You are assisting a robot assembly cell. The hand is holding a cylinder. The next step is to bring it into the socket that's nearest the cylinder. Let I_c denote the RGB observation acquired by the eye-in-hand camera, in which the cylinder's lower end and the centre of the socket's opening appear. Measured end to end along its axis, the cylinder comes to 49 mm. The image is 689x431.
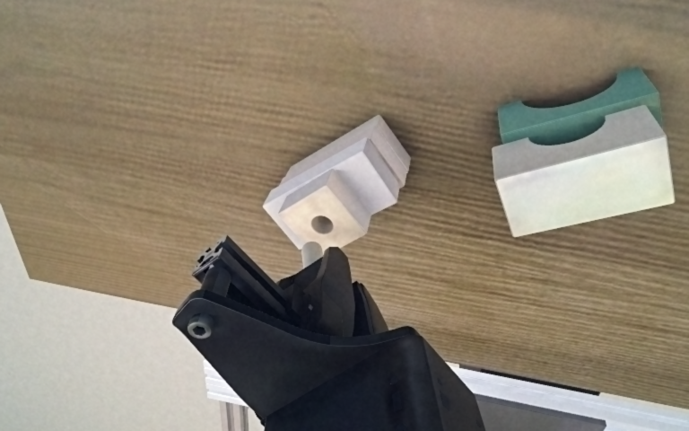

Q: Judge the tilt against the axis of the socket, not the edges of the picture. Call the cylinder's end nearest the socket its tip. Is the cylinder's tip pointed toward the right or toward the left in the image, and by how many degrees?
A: Toward the left, 13°
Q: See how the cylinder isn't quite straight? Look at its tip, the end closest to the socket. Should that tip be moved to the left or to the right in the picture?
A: Right
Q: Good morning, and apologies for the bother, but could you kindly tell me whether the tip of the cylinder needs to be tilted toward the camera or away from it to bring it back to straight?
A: Toward
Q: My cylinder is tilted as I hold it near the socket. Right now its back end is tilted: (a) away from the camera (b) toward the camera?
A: b
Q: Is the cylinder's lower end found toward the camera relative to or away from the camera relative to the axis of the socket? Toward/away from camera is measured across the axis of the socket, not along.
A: away
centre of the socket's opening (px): [322, 225]
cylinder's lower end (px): [311, 250]
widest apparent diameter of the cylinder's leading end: 21 px
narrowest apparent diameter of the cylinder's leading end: 18 px
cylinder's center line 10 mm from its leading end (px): [313, 261]
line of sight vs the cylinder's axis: 27°
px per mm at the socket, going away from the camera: 1.8
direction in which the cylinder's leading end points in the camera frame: [-0.13, -0.38, 0.91]
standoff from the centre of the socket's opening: 16 mm
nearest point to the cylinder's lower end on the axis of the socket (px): [313, 247]
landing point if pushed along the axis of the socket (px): [320, 228]
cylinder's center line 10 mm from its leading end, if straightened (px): [306, 266]
